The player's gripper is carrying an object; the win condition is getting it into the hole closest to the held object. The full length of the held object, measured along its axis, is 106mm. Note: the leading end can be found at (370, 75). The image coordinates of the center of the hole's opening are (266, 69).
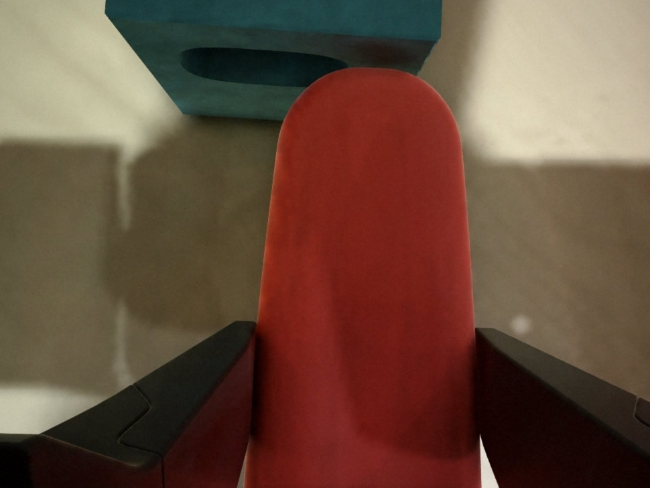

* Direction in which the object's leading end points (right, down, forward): [0.03, -0.99, 0.12]
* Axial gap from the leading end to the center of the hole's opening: 3.5 mm
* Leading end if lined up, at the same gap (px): (265, 85)
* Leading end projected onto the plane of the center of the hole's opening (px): (371, 58)
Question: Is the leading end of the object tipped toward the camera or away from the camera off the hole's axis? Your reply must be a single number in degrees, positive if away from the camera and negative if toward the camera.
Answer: 3.4
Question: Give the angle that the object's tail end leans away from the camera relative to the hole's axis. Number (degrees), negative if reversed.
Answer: -3.4
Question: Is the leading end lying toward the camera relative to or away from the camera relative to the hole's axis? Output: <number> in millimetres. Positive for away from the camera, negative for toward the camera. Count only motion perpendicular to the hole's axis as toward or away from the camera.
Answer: -10.5
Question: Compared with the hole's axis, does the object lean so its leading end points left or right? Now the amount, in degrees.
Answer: Left, 1.4°
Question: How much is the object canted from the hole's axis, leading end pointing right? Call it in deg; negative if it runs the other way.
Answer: -1.4
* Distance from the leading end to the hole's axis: 23.4 mm
